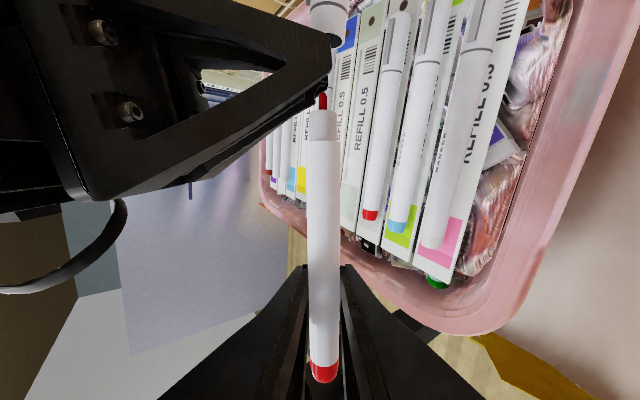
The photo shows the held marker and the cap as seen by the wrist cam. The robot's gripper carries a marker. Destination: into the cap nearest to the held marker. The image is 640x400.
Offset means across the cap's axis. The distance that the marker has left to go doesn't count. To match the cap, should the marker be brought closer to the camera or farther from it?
Farther
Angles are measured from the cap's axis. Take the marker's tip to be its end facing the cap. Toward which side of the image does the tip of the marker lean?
Left
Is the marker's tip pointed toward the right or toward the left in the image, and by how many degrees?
Toward the left, 5°
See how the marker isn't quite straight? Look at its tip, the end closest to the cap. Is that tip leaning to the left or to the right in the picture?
Left
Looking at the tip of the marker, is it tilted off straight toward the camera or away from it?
Away
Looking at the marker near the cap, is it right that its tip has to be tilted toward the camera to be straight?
Yes
